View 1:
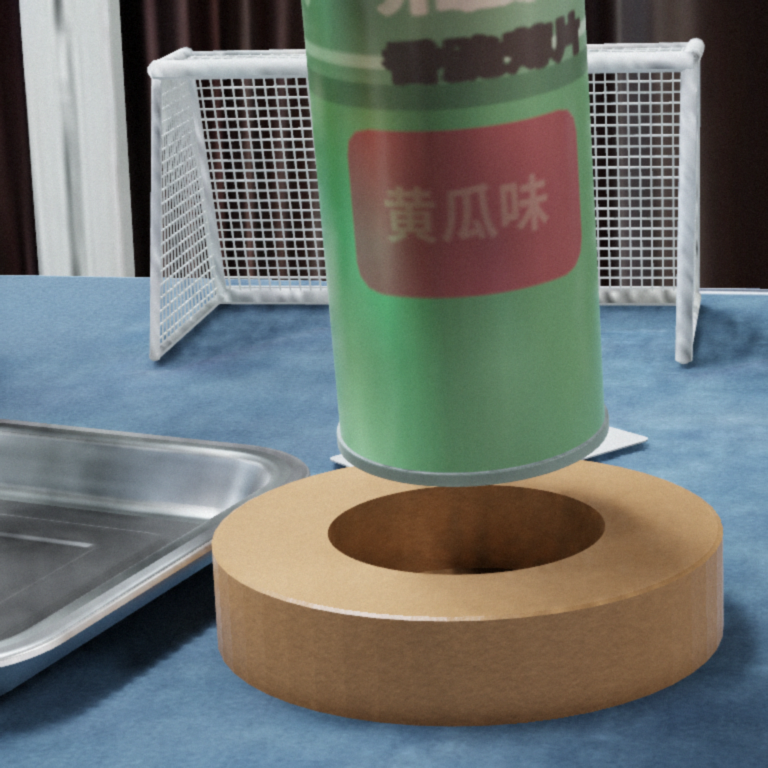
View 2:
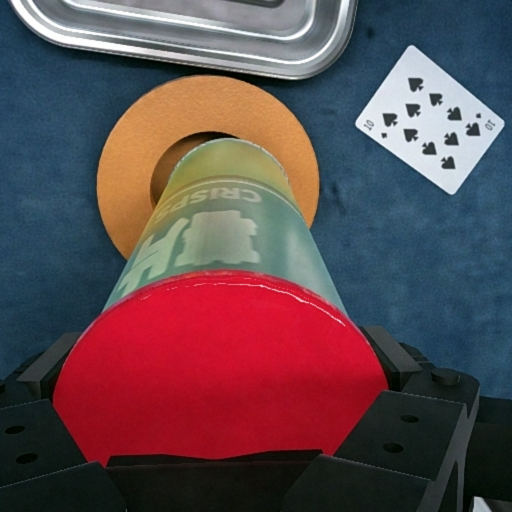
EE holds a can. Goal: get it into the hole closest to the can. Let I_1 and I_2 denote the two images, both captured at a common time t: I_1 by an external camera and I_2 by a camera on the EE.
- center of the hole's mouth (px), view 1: (466, 527)
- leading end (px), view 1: (472, 432)
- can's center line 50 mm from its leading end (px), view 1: (459, 244)
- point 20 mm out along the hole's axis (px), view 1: (463, 451)
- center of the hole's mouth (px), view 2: (211, 192)
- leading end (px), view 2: (228, 202)
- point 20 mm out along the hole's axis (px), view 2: (213, 201)
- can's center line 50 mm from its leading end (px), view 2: (228, 228)
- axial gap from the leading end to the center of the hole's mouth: 22.6 mm
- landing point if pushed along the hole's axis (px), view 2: (224, 192)
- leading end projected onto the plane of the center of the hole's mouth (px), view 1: (475, 517)

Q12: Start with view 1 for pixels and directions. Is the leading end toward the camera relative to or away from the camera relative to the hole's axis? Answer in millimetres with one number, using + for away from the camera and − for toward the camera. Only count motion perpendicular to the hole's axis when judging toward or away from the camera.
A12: +7.5

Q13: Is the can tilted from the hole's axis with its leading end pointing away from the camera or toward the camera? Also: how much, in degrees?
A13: away, 6 degrees

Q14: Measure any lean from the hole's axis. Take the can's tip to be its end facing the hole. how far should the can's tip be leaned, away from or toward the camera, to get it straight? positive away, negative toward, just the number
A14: -6°

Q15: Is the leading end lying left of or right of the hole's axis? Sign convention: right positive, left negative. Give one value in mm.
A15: +2.5

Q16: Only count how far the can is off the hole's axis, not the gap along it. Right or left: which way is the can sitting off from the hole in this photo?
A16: right

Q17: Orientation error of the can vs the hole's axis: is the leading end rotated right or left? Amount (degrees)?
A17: right, 2 degrees

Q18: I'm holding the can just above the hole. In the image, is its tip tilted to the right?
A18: Yes
